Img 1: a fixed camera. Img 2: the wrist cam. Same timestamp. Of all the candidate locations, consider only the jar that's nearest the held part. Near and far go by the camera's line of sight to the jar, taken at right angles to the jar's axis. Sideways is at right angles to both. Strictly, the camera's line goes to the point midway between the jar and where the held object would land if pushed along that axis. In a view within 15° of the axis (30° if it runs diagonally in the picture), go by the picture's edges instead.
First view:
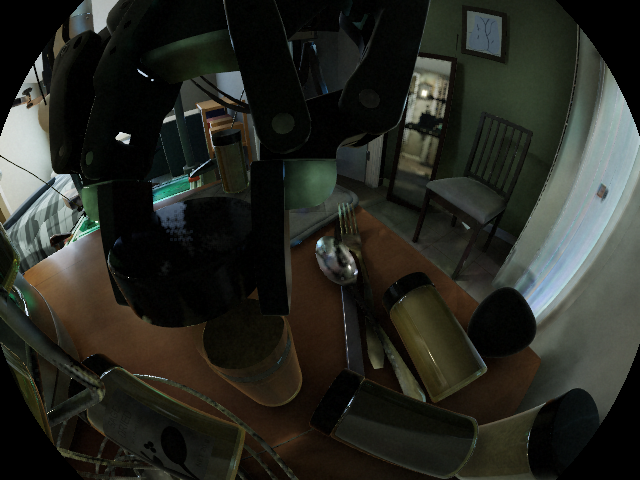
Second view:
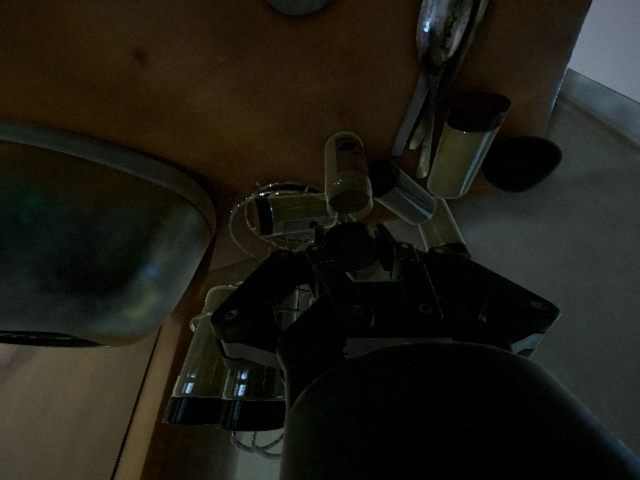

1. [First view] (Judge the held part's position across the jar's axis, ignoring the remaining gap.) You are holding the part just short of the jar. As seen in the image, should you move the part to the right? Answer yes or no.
Yes
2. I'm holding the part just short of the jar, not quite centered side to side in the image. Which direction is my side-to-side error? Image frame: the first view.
Leftward.
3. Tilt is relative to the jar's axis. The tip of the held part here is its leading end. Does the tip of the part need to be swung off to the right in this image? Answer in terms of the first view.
Yes.
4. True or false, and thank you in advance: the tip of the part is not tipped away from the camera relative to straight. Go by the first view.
True
